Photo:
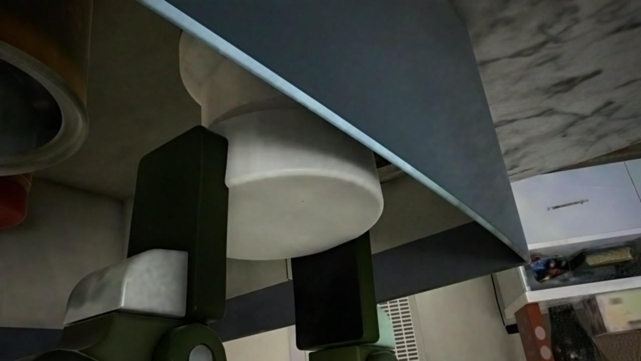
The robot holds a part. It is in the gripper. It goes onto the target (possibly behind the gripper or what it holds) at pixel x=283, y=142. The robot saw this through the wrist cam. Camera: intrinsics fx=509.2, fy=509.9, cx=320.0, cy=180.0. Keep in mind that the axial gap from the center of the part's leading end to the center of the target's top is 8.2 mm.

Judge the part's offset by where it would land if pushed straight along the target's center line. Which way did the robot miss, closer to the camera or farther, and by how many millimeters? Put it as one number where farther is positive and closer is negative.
-2.8 mm
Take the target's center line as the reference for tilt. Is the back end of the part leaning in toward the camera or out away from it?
toward
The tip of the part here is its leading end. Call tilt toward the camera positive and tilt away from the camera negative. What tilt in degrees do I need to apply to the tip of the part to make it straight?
+4°
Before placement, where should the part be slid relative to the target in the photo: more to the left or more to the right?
It should be slid more to the right.
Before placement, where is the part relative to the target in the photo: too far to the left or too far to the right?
It's too far to the left.
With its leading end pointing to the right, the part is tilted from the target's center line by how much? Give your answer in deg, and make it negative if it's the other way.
-1
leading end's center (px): [277, 166]
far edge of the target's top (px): [286, 176]
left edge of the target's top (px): [202, 149]
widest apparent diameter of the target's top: 160 px
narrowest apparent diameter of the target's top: 78 px
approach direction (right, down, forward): [-0.11, -0.90, 0.41]
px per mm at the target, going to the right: 3.9
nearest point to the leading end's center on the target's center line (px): [286, 170]
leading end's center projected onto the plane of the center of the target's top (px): [275, 137]
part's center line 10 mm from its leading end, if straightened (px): [280, 204]
